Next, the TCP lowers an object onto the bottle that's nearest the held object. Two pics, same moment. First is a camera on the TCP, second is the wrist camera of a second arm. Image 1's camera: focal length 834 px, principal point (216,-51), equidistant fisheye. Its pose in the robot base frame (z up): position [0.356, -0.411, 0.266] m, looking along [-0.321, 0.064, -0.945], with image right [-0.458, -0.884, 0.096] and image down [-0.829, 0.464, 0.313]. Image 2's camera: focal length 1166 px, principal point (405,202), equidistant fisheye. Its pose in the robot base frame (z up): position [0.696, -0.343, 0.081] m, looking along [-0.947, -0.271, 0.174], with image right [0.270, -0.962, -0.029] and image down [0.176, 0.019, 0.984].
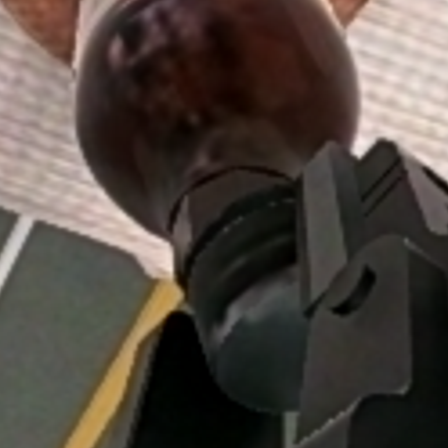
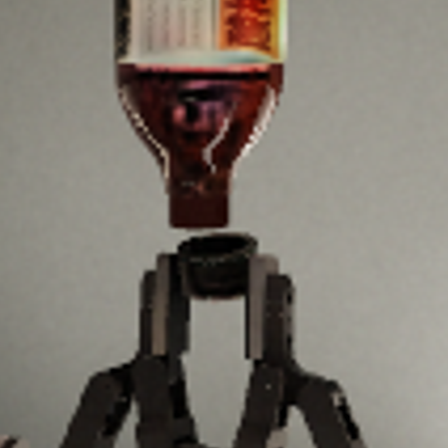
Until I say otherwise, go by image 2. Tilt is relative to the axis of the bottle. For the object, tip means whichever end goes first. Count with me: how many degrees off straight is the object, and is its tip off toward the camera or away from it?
7 degrees, toward the camera.

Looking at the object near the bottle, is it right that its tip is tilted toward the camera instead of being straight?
Yes

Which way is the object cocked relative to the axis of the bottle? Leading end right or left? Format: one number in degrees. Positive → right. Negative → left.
-5

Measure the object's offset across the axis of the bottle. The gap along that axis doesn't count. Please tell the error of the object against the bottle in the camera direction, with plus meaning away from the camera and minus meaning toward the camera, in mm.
-4 mm
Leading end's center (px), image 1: (280,262)
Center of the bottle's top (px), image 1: (251,273)
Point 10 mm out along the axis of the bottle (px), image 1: (260,315)
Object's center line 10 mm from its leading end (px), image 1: (301,309)
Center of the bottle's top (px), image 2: (198,224)
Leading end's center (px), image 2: (217,244)
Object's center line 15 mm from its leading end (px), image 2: (220,282)
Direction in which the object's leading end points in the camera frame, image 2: [-0.04, -0.95, -0.30]
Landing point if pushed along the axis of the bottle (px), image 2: (217,227)
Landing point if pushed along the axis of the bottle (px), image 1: (273,235)

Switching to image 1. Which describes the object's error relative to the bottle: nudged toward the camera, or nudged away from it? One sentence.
It's nudged toward the camera.

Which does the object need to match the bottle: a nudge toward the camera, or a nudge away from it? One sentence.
It needs a nudge away from the camera.
